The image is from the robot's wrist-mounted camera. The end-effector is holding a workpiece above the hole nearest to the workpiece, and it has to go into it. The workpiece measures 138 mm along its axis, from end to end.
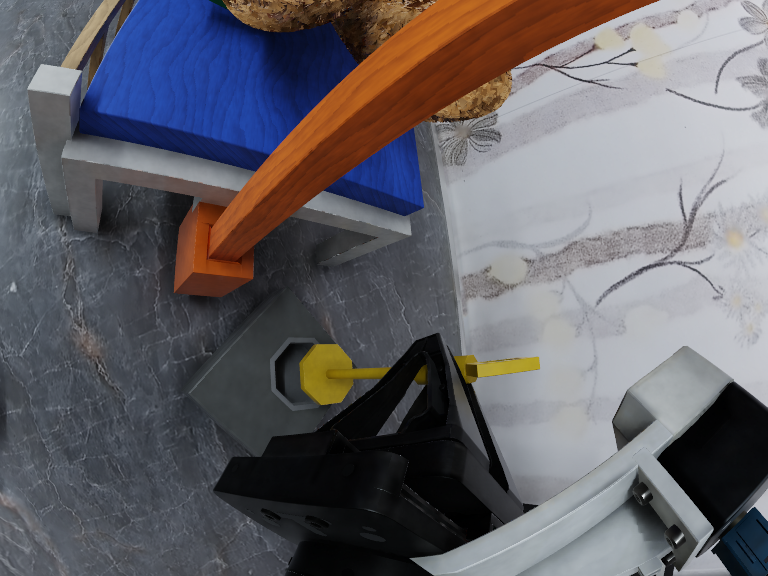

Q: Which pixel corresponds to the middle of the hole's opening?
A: (303, 373)
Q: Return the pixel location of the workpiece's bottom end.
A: (325, 374)
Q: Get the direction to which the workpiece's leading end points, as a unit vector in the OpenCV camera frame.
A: [-0.70, 0.19, 0.69]
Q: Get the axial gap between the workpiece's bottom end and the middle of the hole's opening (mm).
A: 4.5
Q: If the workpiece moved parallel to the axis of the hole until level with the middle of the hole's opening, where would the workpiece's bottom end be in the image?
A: (321, 374)
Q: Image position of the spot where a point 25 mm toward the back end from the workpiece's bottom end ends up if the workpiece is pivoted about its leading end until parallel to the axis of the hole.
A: (349, 374)
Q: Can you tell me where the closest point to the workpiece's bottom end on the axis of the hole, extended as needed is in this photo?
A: (307, 373)
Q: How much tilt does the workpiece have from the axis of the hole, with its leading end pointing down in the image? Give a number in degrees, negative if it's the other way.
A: 0
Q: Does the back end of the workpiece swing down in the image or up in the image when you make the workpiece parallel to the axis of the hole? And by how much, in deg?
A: 0 deg
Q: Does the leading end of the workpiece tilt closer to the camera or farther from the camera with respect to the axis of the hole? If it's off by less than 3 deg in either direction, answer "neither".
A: neither
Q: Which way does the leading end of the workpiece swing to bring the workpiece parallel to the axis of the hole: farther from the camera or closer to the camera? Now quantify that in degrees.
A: 1 deg farther
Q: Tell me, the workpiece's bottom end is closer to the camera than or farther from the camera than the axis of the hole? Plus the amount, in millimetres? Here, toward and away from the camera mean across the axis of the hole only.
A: 13.6 mm farther
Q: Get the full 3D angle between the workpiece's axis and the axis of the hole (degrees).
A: 1
